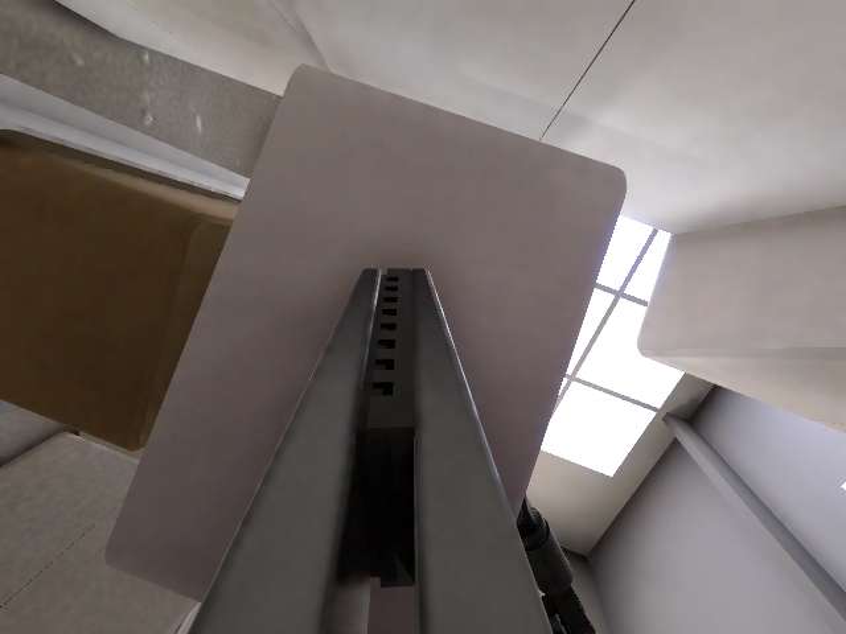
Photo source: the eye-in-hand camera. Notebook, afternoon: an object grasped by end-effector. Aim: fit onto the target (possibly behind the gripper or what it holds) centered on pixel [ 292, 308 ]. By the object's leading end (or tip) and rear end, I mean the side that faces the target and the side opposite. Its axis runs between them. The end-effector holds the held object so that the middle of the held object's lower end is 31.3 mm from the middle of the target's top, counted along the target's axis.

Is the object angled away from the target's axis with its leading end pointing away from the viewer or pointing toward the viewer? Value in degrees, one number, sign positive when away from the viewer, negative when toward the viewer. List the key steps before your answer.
If it were straight, the object would be seen about 77° from end-on
It's seen about 76° from end-on
Its rear end leans 77 - 76 = 1° toward the viewer, so its leading end points away from the viewer
=> +1

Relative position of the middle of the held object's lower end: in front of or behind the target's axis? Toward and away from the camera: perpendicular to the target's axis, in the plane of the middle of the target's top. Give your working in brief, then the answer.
Leading end at (338, 324), target at (292, 308)
Gap along the axis ≈ 31.3 mm
Pushed straight on, it lands at (282, 303)
Its miss has a component of 11.3 px toward the viewer
Scale that way ≈ 0.72 px/mm
Offset = 11.3 / 0.72 = 15.7 mm
=> in front

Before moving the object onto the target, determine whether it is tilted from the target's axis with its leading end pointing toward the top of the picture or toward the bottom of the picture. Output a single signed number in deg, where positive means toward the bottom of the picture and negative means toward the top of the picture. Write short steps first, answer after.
Leading end at (338, 324)
50 mm back along its center line: (430, 357)
If it were straight, that would be at (430, 359)
The difference has a component of 1.6 px toward the top of the picture
At about 1.98 px/mm, that's 1.6 / 1.98 = 0.8 mm
Its rear end leans asin(0.8 / 50) = 1° that way, so its leading end points toward the bottom of the picture
=> +1

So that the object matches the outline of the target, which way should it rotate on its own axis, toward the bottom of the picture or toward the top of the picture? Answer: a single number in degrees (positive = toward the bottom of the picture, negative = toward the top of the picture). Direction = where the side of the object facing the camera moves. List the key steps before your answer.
Across its leading end, its midline runs from (297, 435) to (378, 217)
Matched to the target, that would run from (306, 426) to (374, 211)
So it's rolled about 12° toward the top of the picture
=> +12

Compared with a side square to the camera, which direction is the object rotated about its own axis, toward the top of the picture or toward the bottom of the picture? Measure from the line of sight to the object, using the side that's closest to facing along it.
down

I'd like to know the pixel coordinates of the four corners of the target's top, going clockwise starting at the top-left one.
(192, 214), (358, 246), (327, 340), (131, 458)

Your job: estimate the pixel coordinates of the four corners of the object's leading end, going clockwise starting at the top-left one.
(303, 44), (398, 262), (348, 398), (91, 585)

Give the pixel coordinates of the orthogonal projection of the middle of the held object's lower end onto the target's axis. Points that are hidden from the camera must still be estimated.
(344, 328)

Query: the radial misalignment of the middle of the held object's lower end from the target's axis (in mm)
15.8 mm
